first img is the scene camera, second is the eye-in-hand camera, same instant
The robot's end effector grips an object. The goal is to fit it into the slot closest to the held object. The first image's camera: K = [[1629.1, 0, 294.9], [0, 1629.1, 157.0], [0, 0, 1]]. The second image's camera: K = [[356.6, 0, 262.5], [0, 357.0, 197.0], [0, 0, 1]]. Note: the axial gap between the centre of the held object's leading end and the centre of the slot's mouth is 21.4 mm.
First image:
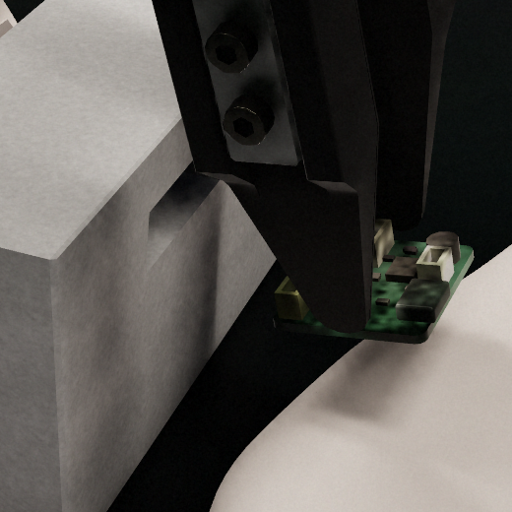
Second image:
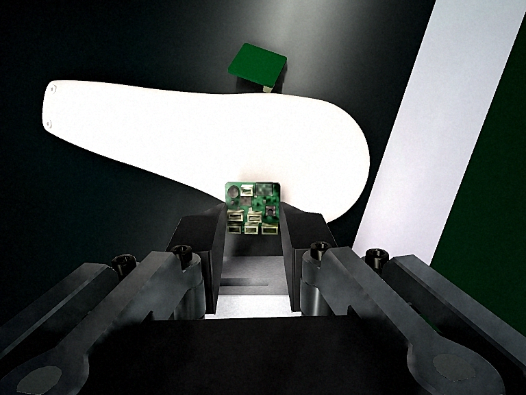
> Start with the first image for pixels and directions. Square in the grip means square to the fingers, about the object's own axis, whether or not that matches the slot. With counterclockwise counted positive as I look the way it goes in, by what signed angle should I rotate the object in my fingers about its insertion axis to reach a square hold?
7°
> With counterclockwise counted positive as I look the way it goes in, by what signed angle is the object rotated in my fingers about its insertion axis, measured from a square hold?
-7°
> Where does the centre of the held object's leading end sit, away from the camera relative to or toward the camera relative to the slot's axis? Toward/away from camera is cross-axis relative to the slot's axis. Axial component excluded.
toward
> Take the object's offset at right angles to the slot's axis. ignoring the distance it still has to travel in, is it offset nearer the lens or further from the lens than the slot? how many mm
nearer the lens, 3.8 mm
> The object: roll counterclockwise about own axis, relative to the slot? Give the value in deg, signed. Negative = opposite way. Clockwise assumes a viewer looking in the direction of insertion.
0
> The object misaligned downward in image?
Yes
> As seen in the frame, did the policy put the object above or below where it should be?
Below
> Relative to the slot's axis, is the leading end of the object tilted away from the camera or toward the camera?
away
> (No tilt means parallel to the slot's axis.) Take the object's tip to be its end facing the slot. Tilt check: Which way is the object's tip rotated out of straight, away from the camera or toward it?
The tip is rotated 9° away from the camera.
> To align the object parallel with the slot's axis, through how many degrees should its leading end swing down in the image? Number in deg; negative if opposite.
-8
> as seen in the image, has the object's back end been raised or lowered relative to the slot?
it's been raised.
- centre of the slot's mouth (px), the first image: (185, 197)
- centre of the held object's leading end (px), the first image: (300, 268)
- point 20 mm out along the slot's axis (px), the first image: (308, 225)
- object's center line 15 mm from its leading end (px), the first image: (396, 276)
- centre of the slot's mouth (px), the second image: (239, 282)
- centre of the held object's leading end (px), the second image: (253, 233)
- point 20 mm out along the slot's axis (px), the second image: (237, 238)
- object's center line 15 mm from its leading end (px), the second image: (252, 201)
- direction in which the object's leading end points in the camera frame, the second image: [0.01, 0.94, 0.33]
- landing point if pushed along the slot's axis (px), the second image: (255, 279)
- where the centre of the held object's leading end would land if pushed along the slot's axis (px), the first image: (166, 237)
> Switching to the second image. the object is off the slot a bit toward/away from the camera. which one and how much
away, 2.0 mm
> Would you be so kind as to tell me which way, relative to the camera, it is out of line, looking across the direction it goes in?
Away from the camera
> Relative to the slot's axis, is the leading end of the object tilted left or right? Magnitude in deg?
left, 1°
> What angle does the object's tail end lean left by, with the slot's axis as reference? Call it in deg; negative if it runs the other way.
-1
